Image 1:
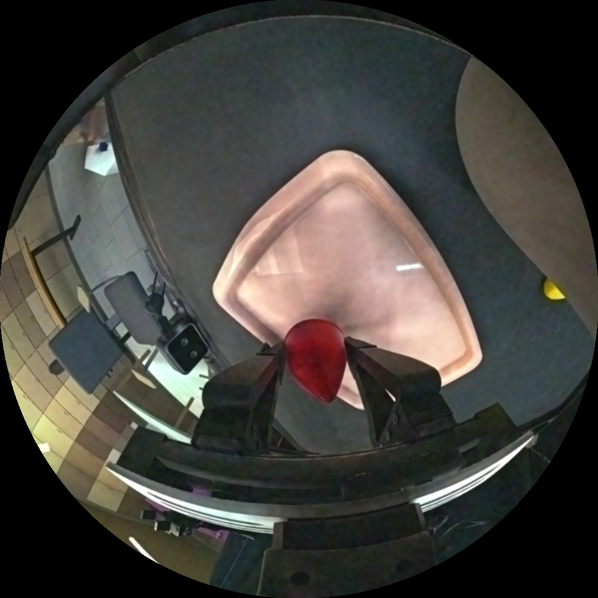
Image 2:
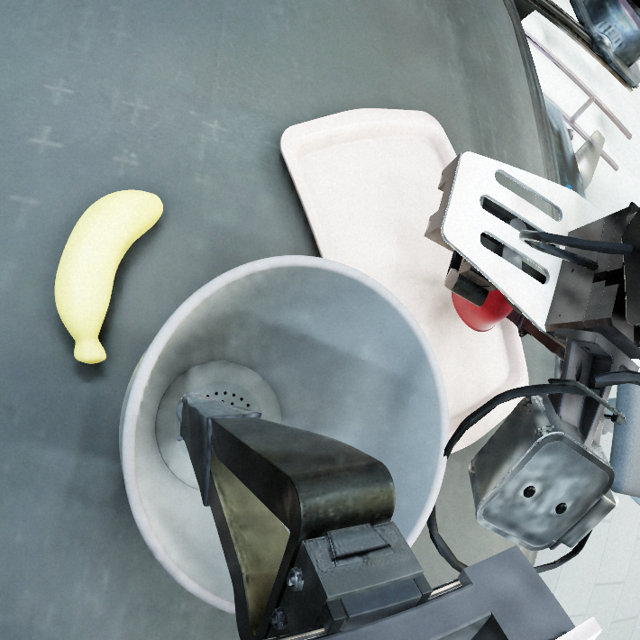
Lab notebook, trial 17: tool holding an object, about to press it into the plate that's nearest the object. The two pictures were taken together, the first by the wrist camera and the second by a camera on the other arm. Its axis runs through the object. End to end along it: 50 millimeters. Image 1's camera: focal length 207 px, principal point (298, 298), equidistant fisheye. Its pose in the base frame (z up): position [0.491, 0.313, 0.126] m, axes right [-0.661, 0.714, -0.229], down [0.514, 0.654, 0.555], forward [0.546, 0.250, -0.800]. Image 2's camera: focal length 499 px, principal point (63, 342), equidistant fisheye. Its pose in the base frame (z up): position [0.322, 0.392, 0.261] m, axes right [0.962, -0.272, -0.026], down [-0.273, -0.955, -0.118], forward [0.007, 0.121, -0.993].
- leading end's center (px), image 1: (315, 340)
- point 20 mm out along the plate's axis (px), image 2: (449, 260)
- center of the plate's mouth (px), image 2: (429, 268)
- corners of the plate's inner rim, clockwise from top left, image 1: (344, 153), (478, 362), (361, 410), (213, 298)
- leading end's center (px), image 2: (475, 298)
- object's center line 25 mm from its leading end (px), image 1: (318, 368)
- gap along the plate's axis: 12 mm
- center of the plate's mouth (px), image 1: (363, 338)
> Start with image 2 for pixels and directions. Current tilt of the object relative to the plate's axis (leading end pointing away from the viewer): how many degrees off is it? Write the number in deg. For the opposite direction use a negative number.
+11
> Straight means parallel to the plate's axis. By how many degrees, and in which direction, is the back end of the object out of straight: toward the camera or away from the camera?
11°, toward the camera
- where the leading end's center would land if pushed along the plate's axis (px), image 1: (317, 329)
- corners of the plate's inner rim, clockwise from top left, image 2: (283, 136), (436, 117), (529, 387), (390, 464)
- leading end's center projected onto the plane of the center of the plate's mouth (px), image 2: (464, 302)
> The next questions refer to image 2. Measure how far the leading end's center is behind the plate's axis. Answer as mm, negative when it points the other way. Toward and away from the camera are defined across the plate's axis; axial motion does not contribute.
+22
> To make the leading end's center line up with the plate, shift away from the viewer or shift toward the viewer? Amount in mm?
22 mm toward
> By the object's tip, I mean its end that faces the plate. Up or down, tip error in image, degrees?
Down 10°
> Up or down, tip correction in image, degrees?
Up 10°
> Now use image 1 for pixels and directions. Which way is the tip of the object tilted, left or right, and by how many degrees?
Left, 14 degrees
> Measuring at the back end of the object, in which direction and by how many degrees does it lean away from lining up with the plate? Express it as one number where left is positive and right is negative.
-14°
